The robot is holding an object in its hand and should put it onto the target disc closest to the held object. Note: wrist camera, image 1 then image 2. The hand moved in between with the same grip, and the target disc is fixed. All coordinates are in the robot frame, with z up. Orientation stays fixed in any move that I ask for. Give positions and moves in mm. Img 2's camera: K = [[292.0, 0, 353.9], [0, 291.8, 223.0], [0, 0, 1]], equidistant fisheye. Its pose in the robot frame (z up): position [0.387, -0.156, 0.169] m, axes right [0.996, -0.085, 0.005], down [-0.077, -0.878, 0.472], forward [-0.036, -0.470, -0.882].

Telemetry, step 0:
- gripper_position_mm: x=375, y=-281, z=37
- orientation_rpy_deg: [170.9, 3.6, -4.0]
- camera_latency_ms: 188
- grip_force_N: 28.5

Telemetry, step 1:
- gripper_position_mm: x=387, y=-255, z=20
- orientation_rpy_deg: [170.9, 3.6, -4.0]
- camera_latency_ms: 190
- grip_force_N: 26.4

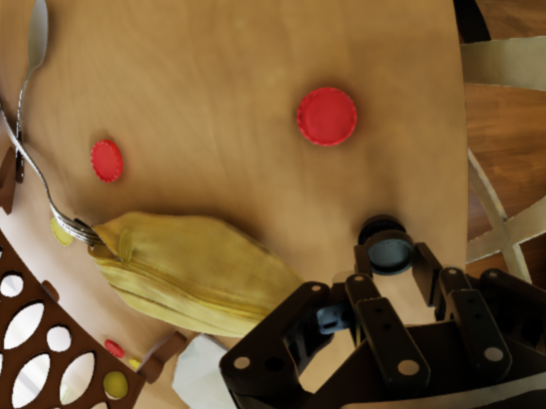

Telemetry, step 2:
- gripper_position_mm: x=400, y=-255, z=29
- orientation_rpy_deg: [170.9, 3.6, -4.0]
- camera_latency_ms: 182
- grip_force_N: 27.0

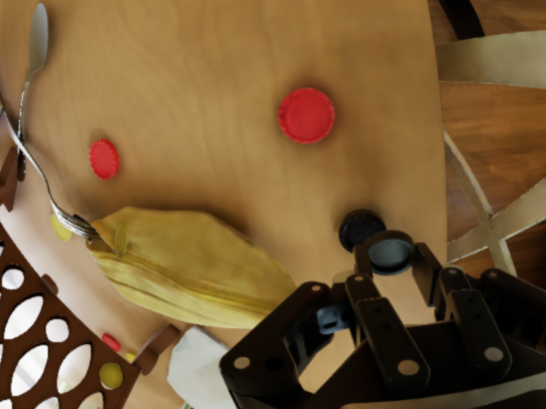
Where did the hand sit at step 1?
x=387, y=-255, z=20
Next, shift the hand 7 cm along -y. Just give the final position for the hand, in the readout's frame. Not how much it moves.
x=400, y=-325, z=29
